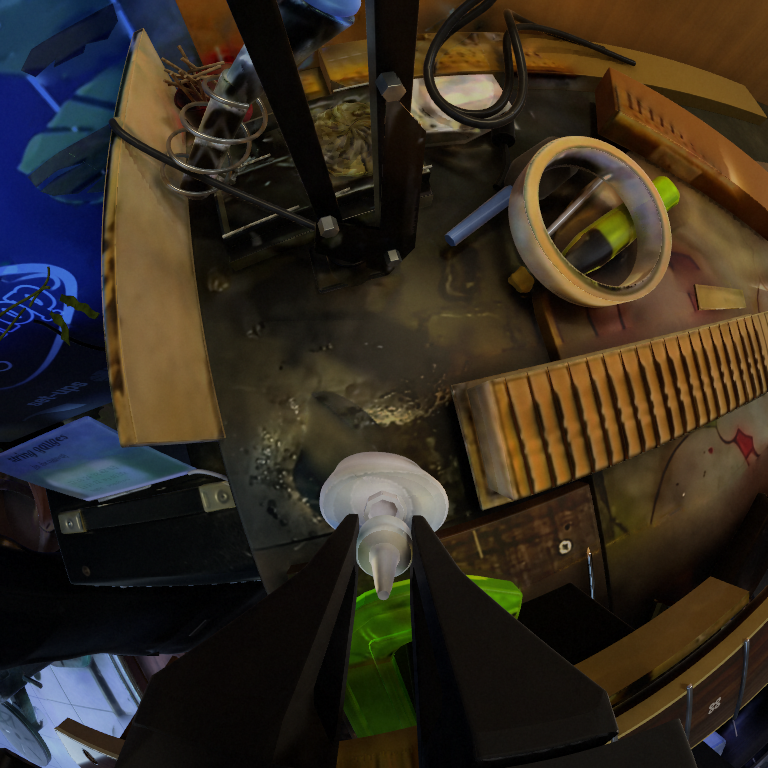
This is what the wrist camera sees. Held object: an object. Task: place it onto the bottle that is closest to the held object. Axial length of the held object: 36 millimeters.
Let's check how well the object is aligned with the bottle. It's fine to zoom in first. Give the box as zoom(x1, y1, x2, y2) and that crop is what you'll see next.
zoom(280, 460, 440, 620)
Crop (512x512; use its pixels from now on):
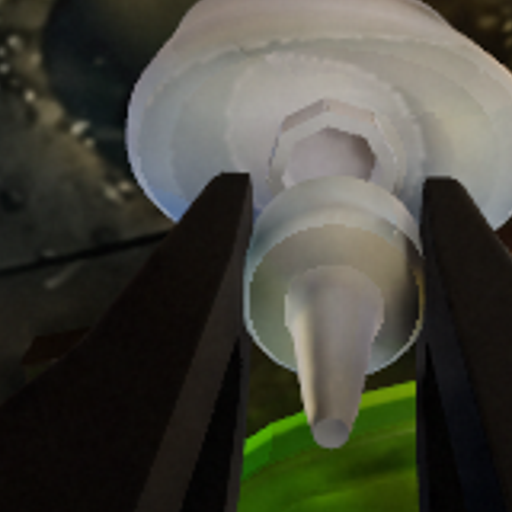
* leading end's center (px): (335, 258)
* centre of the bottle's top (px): (332, 175)
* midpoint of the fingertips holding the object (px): (336, 225)
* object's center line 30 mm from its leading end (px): (331, 399)
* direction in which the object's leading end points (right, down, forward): [0.01, 0.06, 1.00]
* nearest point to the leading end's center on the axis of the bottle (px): (333, 180)
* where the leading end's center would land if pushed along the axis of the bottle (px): (334, 252)
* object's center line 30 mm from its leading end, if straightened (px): (347, 379)
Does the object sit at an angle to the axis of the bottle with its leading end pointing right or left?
right
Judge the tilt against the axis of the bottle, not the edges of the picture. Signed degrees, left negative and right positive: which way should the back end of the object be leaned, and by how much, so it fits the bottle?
+2°
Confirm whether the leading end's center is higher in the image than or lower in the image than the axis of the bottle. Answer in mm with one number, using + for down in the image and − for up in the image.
7.6
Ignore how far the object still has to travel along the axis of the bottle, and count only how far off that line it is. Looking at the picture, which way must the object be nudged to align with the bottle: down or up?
Up
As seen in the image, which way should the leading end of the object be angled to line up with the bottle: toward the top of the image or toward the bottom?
bottom
